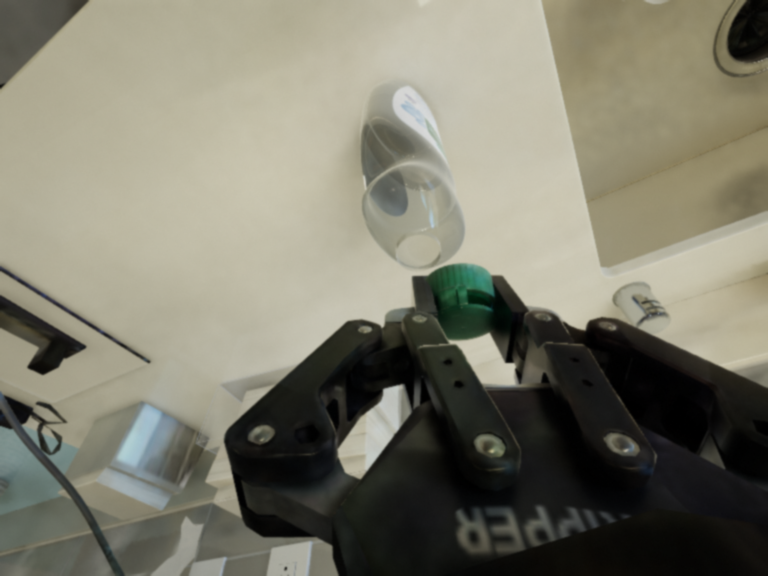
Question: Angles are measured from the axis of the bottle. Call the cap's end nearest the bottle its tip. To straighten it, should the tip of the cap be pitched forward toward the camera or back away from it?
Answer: The tip should be pitched back away from the camera.

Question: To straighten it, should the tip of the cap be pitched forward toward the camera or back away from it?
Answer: The tip should be pitched back away from the camera.

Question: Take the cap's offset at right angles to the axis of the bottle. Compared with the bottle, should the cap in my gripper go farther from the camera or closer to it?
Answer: It should go farther from the camera.

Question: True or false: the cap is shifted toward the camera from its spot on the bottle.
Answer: True

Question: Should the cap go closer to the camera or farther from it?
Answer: Farther

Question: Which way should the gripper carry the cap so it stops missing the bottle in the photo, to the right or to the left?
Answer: It should carry it to the left.

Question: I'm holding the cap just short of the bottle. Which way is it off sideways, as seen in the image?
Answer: Right.

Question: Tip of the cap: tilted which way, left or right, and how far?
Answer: 3° to the right
